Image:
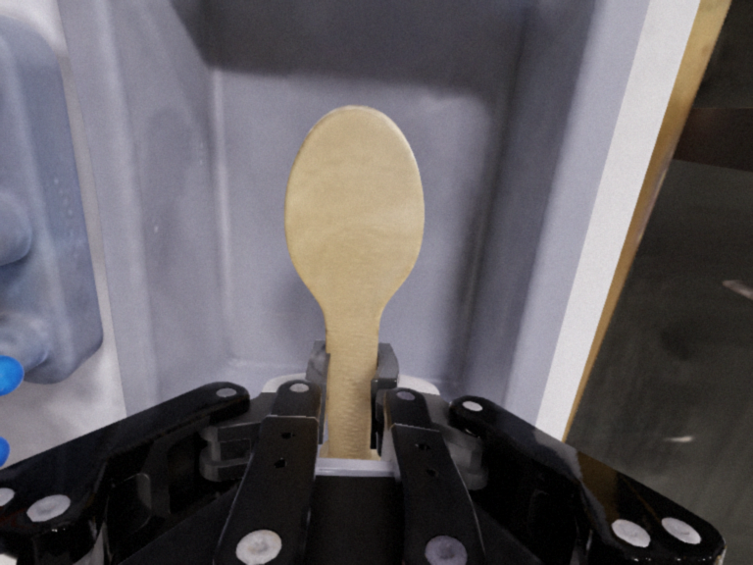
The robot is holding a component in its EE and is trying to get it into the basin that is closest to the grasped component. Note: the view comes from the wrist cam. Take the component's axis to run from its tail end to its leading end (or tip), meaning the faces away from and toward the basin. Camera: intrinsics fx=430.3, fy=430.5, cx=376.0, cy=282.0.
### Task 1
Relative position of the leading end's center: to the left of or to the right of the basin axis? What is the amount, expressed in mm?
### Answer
right, 18.3 mm

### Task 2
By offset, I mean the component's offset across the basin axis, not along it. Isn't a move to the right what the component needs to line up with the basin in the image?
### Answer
No

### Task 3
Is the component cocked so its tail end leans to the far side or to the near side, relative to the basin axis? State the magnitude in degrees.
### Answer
far side, 9°

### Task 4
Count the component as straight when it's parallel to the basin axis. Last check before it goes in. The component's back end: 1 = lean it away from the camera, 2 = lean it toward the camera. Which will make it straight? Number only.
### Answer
2

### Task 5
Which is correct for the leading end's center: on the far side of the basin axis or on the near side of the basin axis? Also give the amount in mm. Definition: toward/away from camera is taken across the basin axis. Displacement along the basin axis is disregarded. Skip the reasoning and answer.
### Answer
far side, 24.6 mm

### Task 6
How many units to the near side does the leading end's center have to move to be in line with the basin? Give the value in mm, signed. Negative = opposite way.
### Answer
24.6
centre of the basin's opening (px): (333,245)
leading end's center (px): (357,339)
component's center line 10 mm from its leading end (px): (356,358)
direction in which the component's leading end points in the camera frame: [-0.01, -0.54, 0.84]
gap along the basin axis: 20.2 mm
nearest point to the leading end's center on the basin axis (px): (324,263)
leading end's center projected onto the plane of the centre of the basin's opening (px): (361,314)
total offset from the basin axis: 30.7 mm
